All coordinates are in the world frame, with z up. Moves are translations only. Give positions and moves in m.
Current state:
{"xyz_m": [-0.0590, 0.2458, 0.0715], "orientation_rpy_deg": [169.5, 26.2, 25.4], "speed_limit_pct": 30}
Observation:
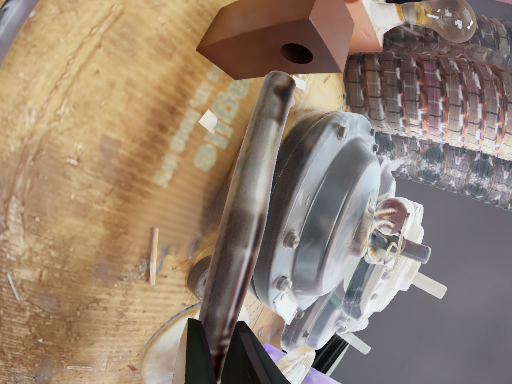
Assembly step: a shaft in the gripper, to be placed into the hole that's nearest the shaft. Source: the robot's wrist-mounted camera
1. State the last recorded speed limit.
30%

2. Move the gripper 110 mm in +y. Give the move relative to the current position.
[0.0000, 0.1100, 0.0000]
